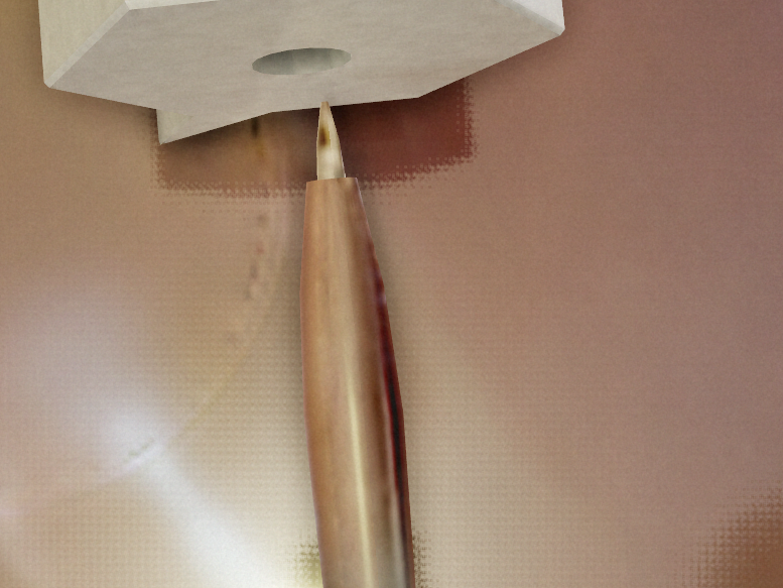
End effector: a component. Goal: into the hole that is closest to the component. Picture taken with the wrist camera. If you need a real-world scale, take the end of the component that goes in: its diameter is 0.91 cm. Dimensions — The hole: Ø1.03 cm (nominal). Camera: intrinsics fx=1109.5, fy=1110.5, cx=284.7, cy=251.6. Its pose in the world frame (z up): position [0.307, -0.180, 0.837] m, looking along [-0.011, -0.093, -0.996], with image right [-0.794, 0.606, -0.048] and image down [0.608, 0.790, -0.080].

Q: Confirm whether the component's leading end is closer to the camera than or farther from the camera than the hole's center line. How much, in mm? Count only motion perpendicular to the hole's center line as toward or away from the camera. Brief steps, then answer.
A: Leading end at [324, 101], hole at [301, 62]
Gap along the axis ≈ 2.9 mm
Pushed straight in, it lands at [321, 75]
Its miss has a component of 15.1 px farther from the camera
Scale that way ≈ 2.36 px/mm
Offset = 15.1 / 2.36 = 6.4 mm
Final answer: 6.4 mm farther

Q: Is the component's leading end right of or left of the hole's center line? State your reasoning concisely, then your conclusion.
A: Leading end at [324, 101], hole at [301, 62]
Gap along the axis ≈ 2.9 mm
Pushed straight in, it lands at [321, 75]
Its miss has a component of 19.0 px right
Scale that way ≈ 9.62 px/mm
Offset = 19.0 / 9.62 = 2.0 mm
Final answer: right

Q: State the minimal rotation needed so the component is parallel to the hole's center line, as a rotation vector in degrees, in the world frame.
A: [4, -2, 0]

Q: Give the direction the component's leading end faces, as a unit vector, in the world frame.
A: [-0.53, -0.84, 0.08]

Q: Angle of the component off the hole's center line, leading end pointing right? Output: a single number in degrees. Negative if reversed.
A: 0

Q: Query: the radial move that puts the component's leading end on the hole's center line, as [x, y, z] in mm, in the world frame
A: [1.7, -1.1, 6.4]

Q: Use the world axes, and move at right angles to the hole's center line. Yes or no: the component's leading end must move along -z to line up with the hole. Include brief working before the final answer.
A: Move right ≈ -2.0 mm, along [-0.84, 0.54, 0.00]
Move farther from the camera ≈ -6.4 mm, along [0.00, 0.00, -1.00]
z: -2.0 × 0.0 + -6.4 × -1.0 = 6.4 mm
Final answer: no

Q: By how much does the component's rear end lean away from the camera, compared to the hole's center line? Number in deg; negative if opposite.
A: 4

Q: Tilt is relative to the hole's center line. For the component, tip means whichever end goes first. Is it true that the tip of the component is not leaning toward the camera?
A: No
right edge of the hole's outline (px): [352, 57]
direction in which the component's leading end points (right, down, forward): [-0.09, -1.00, 0.01]
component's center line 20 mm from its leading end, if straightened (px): [341, 288]
